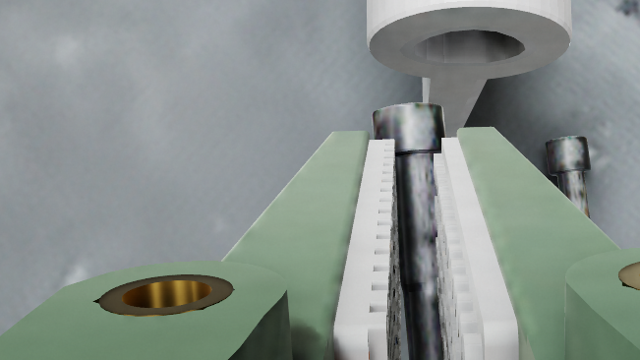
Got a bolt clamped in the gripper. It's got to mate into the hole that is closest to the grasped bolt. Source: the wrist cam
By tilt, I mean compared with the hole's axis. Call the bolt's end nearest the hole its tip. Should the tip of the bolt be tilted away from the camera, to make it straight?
Yes

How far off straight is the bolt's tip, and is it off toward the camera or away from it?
5°, toward the camera

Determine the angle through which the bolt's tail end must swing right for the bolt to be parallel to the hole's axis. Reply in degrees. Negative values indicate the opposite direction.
-4

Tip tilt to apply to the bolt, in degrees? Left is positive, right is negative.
-4°

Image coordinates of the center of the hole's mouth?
(469, 47)

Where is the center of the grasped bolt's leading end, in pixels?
(407, 107)

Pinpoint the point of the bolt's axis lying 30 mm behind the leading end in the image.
(429, 341)

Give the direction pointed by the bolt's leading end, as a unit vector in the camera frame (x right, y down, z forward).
[-0.10, -0.99, 0.06]

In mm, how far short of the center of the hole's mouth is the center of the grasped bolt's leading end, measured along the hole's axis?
7.9 mm

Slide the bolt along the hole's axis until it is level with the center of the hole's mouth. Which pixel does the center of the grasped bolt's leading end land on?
(406, 48)

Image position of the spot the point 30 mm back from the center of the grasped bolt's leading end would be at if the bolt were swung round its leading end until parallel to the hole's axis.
(410, 342)
